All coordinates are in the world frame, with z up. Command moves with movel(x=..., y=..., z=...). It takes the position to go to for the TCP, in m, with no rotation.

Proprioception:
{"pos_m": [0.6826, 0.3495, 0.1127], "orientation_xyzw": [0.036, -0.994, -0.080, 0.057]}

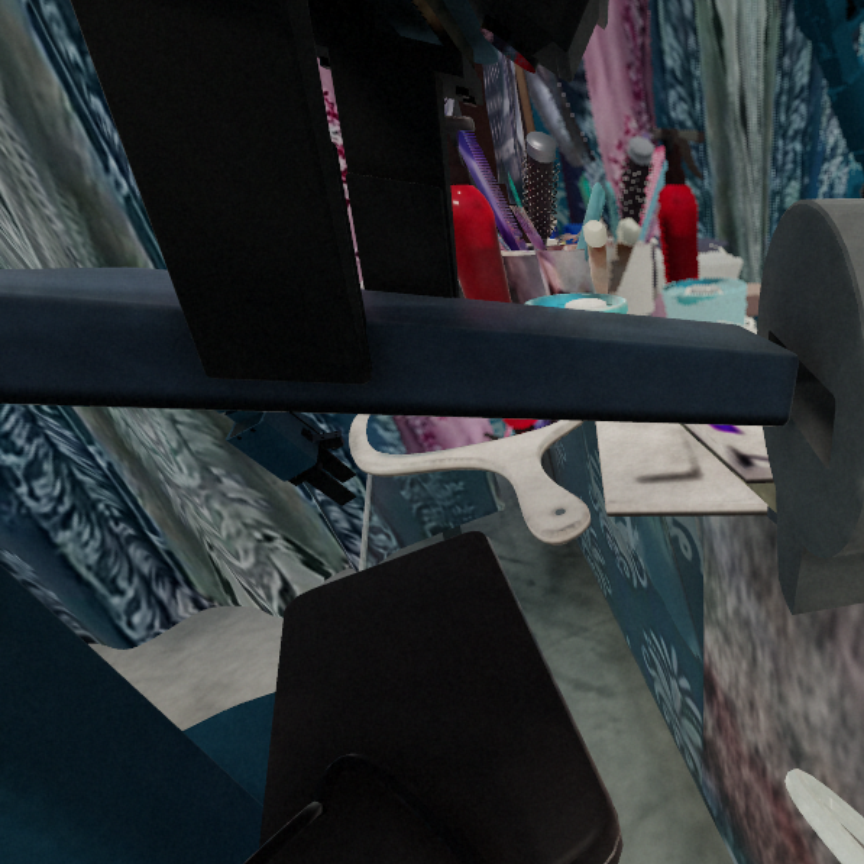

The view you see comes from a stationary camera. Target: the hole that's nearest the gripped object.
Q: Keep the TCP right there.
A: movel(x=0.6826, y=0.3495, z=0.1127)
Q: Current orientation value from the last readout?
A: [0.036, -0.994, -0.080, 0.057]
